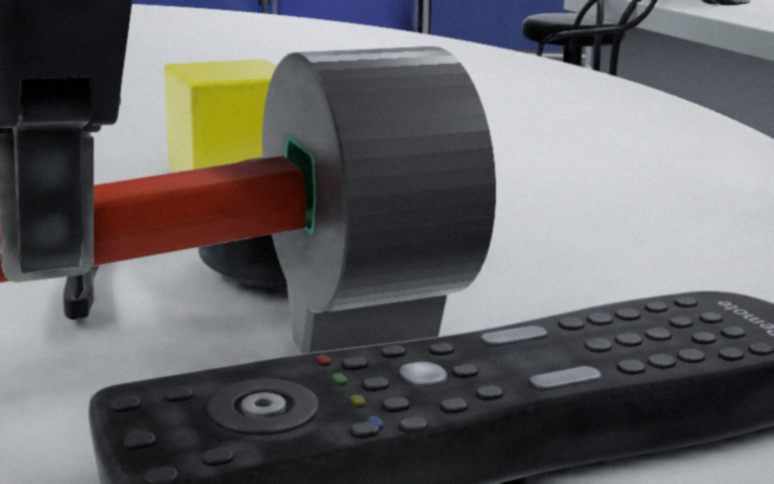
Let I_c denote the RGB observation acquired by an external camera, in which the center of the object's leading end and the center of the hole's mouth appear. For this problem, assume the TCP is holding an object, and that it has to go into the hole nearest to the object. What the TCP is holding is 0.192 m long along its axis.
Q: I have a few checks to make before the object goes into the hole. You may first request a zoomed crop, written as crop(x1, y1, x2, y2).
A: crop(60, 10, 400, 350)
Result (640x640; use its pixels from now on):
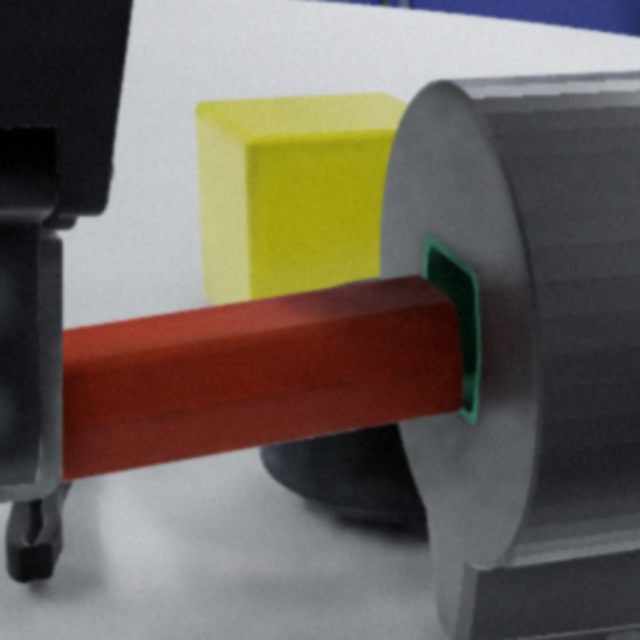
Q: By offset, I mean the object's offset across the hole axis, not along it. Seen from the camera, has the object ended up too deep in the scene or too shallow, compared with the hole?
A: Too shallow
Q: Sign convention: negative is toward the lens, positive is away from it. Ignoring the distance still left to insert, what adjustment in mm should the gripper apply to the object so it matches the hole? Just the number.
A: 2.4
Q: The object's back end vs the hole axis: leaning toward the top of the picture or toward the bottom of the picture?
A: down
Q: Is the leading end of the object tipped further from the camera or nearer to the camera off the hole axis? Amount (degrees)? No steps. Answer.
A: nearer, 1°
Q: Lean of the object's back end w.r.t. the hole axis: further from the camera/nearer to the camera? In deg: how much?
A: further, 1°
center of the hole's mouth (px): (450, 328)
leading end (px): (441, 341)
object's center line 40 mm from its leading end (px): (174, 386)
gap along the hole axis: 2.5 mm
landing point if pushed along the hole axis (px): (456, 339)
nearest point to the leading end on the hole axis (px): (434, 329)
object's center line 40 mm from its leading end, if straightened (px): (172, 367)
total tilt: 4°
